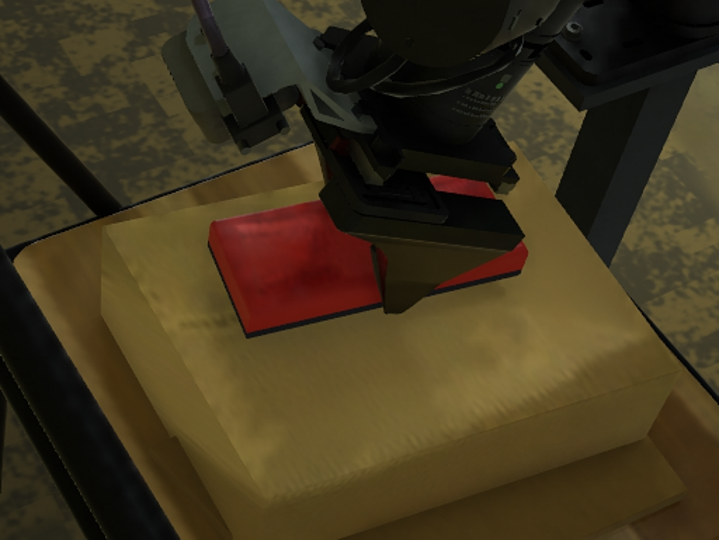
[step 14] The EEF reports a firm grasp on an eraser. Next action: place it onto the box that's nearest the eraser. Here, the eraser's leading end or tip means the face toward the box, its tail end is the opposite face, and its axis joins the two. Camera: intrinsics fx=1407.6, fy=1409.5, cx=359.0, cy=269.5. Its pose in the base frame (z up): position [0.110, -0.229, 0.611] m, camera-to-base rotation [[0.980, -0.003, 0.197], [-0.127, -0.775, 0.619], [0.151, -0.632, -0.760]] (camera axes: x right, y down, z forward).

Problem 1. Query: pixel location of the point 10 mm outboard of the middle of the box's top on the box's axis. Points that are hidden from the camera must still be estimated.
(396, 284)
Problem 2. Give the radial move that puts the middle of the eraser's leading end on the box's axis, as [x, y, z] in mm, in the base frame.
[14.2, -12.6, 0.0]
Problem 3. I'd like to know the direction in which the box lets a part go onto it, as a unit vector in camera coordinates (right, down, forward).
[-0.15, 0.63, 0.76]
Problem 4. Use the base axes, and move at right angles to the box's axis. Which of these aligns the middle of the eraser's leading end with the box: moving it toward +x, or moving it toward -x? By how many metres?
0.0142 m +x
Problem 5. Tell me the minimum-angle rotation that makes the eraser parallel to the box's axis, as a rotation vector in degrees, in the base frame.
[0, -1, 0]
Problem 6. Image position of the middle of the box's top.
(392, 297)
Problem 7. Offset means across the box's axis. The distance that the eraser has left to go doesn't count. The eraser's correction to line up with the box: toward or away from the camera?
Toward
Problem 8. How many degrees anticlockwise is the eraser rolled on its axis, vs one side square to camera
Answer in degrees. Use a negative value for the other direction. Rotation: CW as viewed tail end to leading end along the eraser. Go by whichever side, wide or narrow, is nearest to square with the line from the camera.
35
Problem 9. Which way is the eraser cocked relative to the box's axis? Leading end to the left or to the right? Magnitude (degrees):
1 deg left
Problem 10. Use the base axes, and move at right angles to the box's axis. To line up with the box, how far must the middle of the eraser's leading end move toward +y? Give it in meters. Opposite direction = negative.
-0.0126
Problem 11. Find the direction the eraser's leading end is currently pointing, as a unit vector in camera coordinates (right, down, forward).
[-0.17, 0.63, 0.76]
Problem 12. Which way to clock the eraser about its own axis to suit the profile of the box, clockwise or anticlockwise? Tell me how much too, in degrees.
1 deg anticlockwise
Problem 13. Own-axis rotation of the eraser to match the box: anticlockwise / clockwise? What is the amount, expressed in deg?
1 deg anticlockwise
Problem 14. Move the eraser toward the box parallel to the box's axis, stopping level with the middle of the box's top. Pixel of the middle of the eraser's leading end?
(360, 277)
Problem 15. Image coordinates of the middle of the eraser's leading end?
(363, 264)
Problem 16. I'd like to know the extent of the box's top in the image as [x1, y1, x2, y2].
[120, 147, 669, 489]
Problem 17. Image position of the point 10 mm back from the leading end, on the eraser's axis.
(367, 251)
